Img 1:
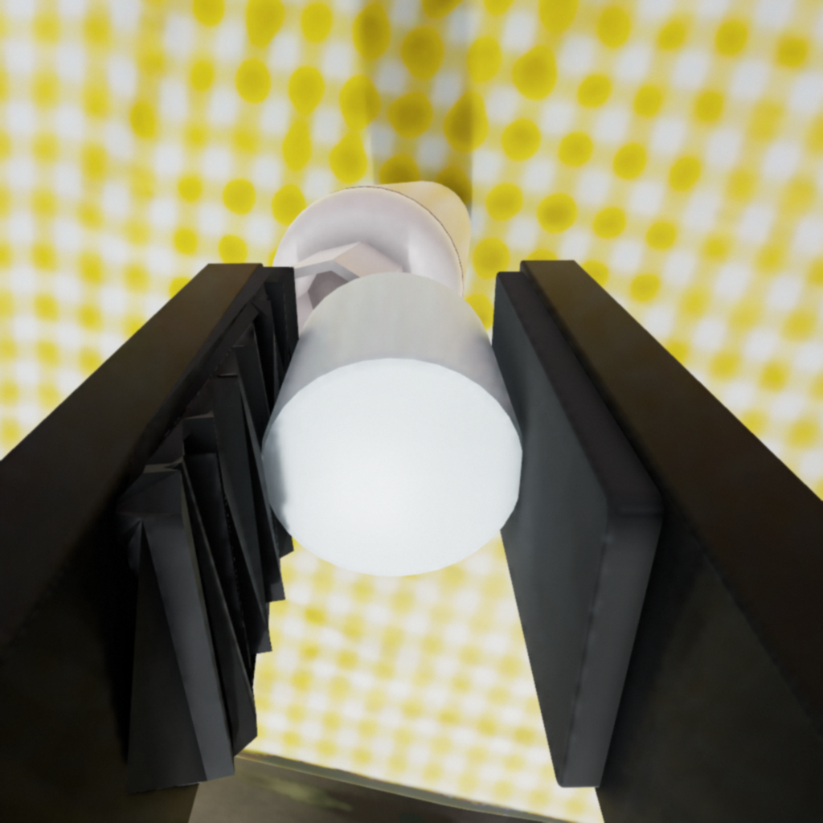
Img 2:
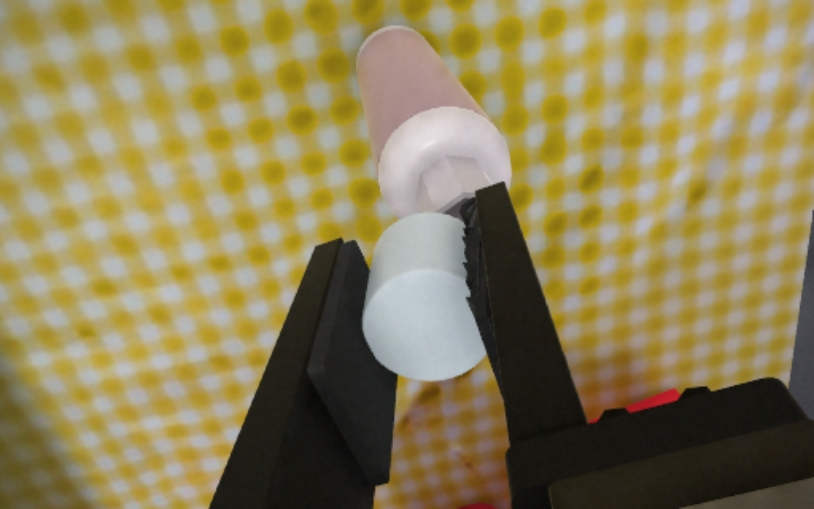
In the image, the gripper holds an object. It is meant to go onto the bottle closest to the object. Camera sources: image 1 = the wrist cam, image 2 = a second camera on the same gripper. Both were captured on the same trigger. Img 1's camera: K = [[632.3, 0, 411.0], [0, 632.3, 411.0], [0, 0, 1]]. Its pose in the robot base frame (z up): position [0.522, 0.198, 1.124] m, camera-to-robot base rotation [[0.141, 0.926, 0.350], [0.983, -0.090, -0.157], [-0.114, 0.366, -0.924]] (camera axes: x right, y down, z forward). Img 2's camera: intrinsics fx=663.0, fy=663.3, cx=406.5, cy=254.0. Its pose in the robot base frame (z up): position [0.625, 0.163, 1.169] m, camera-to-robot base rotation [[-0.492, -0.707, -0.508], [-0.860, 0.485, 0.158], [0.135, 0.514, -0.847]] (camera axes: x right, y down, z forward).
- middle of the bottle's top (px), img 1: [324, 331]
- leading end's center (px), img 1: [394, 367]
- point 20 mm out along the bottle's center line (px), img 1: [283, 373]
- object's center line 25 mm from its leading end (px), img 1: [393, 474]
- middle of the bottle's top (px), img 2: [471, 229]
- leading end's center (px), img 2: [429, 264]
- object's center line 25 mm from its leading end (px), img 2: [428, 326]
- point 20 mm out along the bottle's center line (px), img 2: [491, 275]
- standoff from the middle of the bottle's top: 10 mm
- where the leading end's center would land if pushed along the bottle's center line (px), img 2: [422, 242]
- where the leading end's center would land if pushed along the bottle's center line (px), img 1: [403, 346]
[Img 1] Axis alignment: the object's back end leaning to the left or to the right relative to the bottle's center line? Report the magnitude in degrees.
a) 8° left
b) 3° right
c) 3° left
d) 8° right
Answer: d
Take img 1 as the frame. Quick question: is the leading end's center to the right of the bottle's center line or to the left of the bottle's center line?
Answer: right
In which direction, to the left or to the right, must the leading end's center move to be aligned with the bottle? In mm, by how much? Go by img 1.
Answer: left, 12 mm
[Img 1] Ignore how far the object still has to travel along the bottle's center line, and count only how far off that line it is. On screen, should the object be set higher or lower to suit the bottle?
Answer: higher
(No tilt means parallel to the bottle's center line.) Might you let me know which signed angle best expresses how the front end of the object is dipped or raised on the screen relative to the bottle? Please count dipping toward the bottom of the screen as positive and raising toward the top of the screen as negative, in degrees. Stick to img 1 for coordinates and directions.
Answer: -7°
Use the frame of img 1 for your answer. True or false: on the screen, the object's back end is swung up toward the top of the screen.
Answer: False
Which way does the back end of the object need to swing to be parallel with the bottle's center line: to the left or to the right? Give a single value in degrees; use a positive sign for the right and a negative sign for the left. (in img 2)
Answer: 8
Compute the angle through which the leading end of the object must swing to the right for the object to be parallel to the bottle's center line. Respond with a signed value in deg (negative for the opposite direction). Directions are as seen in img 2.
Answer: -8
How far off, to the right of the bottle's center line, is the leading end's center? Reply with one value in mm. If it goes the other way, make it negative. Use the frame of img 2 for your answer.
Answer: -12
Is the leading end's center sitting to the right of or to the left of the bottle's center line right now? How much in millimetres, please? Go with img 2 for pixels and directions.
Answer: left, 12 mm
